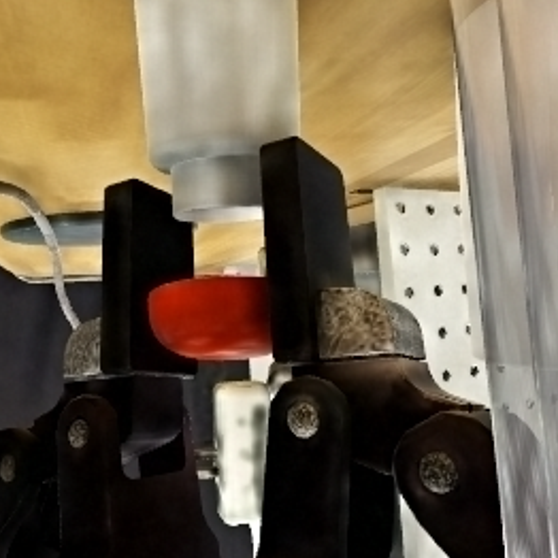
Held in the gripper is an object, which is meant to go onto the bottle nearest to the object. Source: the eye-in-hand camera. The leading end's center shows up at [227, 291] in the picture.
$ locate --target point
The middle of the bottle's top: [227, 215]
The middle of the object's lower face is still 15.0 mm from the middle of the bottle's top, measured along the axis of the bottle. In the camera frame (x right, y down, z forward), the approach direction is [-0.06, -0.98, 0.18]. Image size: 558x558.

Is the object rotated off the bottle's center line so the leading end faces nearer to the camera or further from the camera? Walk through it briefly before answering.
If it were straight, the object would be seen about 89° from end-on
It's seen about 79° from end-on
Its back end leans 89 - 79 = 10° nearer to the camera, so its leading end points further from the camera
Final answer: further
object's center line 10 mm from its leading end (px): [229, 346]
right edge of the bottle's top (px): [283, 212]
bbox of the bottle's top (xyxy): [172, 206, 282, 223]
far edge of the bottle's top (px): [228, 222]
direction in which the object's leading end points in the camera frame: [-0.04, -0.94, 0.34]
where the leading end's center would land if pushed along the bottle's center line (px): [223, 212]
